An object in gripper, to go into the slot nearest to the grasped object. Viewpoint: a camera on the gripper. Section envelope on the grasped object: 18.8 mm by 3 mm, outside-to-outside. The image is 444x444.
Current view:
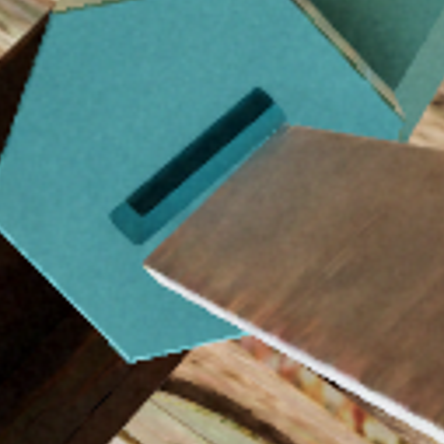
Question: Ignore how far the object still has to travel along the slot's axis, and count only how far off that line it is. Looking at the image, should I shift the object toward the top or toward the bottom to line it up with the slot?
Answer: Shift it toward the bottom of the image.
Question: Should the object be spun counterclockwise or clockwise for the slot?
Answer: Clockwise
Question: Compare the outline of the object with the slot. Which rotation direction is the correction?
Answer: Clockwise
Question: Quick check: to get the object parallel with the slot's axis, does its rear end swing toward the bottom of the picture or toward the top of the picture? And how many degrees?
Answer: 6 degrees down
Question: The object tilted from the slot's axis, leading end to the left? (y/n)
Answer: yes
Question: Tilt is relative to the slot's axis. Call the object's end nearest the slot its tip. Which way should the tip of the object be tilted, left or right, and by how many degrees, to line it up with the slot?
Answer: Right, 10 degrees
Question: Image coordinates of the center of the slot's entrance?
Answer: x=198, y=166
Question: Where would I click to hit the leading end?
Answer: x=224, y=201
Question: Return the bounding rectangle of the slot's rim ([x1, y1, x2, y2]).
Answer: [105, 84, 289, 249]
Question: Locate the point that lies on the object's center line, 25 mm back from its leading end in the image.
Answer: x=274, y=219
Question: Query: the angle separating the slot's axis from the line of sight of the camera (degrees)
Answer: 10
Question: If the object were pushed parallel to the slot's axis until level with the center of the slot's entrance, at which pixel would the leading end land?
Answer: x=223, y=152
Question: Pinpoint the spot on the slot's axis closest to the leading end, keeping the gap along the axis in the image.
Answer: x=197, y=217
